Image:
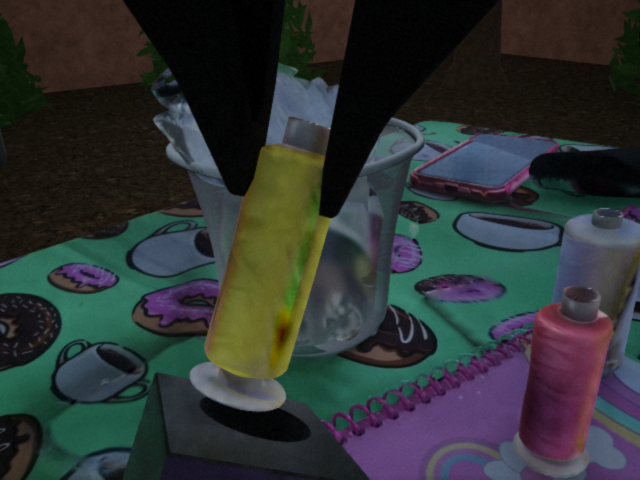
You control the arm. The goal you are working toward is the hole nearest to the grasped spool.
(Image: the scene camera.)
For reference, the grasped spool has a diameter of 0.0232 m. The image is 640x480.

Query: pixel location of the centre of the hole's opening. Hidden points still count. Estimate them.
(255, 416)
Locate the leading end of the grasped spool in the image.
(237, 387)
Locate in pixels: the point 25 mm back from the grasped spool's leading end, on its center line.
(266, 286)
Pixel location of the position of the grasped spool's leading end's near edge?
(230, 408)
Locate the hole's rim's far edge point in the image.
(259, 400)
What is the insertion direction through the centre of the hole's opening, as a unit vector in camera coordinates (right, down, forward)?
[-0.29, 0.96, -0.02]
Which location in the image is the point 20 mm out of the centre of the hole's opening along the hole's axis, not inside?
(280, 335)
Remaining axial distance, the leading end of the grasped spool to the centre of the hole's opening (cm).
0.58 cm
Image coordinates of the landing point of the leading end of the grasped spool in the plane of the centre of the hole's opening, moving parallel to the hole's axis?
(230, 411)
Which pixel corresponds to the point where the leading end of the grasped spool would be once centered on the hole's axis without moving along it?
(263, 393)
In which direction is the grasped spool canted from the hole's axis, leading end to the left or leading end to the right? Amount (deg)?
1° right
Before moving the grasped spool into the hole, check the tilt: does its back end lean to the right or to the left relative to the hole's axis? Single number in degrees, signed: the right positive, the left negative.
-1
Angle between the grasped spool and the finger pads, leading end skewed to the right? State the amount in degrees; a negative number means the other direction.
-3
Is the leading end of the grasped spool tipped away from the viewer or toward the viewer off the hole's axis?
away
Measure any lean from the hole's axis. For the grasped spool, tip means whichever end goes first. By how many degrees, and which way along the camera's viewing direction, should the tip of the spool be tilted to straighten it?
8° toward the camera
